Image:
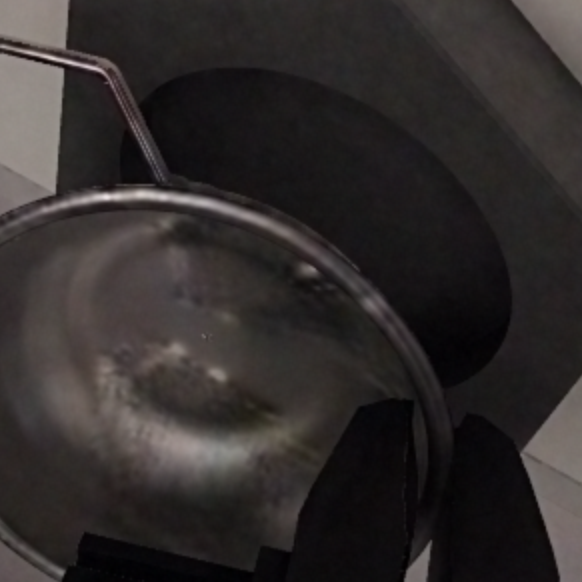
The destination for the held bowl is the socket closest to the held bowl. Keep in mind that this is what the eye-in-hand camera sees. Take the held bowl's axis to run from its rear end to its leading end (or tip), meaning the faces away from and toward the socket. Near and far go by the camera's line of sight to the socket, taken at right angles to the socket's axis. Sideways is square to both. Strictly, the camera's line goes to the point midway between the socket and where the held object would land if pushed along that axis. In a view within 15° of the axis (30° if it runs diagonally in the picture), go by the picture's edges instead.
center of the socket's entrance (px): [300, 245]
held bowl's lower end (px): [208, 335]
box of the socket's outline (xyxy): [120, 67, 511, 396]
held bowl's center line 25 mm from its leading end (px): [175, 418]
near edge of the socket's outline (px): [389, 118]
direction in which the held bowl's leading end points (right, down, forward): [0.20, -0.44, 0.88]
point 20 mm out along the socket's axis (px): [255, 315]
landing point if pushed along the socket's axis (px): [258, 262]
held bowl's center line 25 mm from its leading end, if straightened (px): [142, 432]
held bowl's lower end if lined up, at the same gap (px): [251, 321]

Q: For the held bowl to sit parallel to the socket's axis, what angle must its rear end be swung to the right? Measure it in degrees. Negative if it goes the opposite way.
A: -8.5

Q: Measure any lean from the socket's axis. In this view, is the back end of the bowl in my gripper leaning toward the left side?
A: No

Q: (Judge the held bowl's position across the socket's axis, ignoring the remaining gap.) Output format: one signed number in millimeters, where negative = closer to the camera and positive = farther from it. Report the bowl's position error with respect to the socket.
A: 13

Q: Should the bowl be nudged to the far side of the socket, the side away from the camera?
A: No

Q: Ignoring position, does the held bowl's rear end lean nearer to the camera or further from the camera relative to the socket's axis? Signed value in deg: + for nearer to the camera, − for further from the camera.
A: 20.2

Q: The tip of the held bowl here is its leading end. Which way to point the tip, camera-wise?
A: Toward the camera.
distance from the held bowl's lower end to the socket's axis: 14 mm
